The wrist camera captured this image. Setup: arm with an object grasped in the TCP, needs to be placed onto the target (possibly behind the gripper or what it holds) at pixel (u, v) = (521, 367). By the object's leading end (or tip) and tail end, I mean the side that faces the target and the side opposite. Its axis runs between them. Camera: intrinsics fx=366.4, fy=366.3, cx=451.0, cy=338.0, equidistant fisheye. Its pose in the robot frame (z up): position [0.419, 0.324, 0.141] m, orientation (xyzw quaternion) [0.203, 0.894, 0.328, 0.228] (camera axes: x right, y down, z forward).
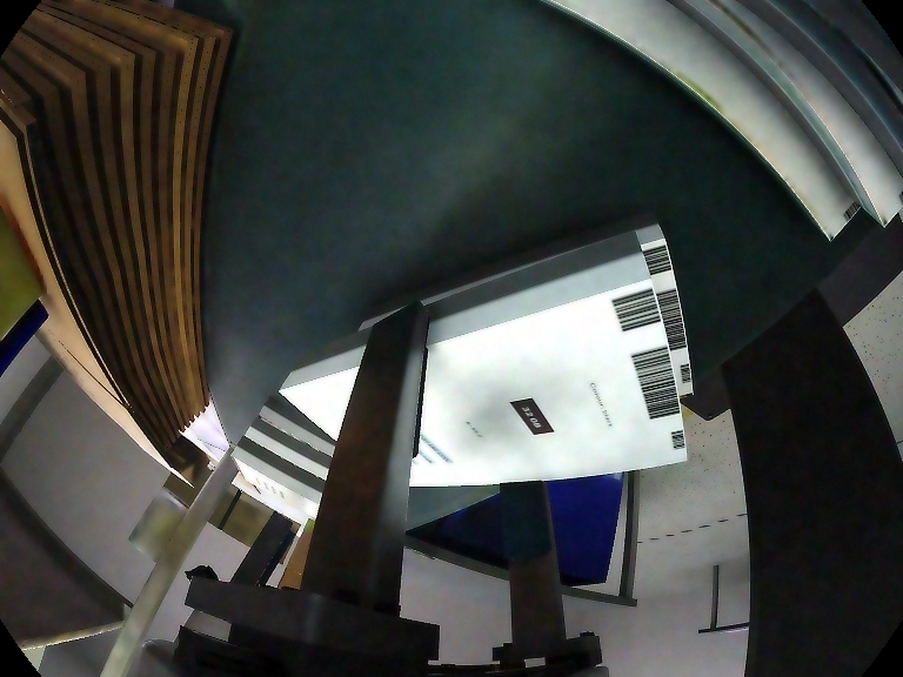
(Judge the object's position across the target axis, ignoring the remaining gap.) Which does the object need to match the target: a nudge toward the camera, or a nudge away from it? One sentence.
It needs a nudge away from the camera.

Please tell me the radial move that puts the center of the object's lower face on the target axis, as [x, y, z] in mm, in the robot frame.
[-8.5, 15.5, 0.0]

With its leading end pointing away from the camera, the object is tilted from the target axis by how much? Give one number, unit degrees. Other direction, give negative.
0

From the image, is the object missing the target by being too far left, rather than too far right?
Yes

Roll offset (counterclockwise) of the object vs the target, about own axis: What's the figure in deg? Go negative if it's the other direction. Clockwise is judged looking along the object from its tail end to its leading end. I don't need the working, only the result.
1

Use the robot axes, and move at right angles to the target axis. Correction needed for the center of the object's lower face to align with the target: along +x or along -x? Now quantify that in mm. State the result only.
8 mm -x

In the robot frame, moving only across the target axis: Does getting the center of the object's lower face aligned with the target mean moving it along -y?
no

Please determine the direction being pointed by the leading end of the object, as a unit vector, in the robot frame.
[0.03, -0.01, -1.00]

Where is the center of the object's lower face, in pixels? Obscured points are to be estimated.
[479, 384]

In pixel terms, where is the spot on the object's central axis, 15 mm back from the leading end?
[471, 413]

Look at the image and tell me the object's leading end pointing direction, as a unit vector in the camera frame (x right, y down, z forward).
[0.25, -0.68, 0.69]

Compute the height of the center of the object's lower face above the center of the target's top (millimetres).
22

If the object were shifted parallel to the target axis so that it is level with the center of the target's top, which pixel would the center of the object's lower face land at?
[490, 348]

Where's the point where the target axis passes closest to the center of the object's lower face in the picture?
[513, 404]

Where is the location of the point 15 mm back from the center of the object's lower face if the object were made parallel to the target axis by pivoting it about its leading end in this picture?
[470, 413]
